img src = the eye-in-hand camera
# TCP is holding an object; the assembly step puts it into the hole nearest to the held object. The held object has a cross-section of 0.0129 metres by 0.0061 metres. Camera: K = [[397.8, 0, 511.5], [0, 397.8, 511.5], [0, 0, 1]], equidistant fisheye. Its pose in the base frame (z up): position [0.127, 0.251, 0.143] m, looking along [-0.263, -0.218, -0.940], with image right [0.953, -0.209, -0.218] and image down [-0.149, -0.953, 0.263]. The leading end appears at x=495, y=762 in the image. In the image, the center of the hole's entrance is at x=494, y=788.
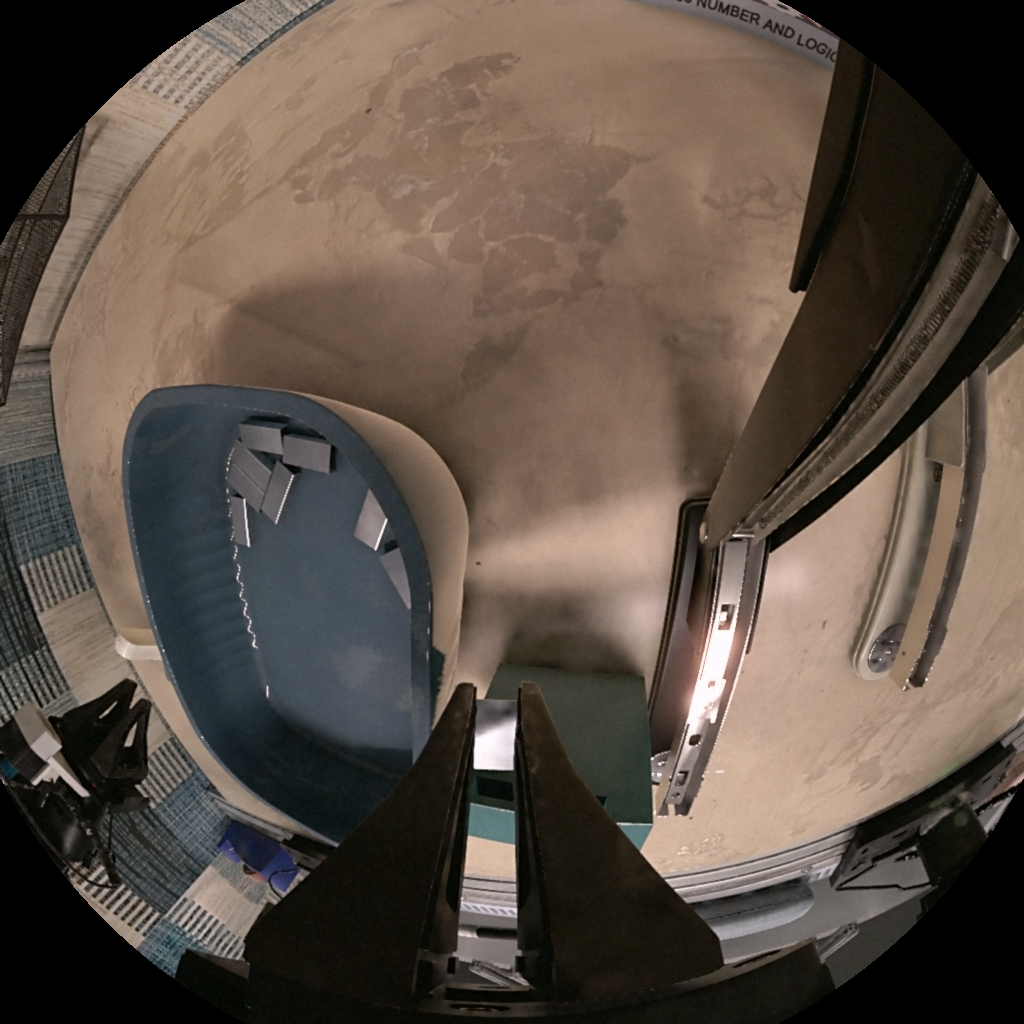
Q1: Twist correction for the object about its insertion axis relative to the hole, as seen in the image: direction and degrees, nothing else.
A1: clockwise 14°
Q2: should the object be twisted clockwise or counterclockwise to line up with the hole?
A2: clockwise
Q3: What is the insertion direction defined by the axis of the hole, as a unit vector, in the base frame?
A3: [-0.21, -0.98, 0.00]
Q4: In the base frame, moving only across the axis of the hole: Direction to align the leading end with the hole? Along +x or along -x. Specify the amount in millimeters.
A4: -x, 0.6 mm
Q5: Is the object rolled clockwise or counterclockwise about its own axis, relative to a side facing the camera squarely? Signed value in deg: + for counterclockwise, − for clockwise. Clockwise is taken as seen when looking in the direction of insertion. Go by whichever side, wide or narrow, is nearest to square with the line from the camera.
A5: 1
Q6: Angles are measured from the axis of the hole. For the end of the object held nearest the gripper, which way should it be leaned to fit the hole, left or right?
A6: left
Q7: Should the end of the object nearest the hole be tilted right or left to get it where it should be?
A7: right
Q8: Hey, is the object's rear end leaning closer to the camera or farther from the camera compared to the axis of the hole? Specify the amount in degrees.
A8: Farther, 5°
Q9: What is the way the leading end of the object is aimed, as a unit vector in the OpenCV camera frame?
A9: [-0.05, 0.98, 0.18]
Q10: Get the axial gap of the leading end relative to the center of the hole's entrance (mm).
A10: 14.4 mm
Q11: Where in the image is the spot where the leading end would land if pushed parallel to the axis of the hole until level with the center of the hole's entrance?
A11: x=496, y=788
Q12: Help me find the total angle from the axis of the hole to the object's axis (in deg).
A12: 6°
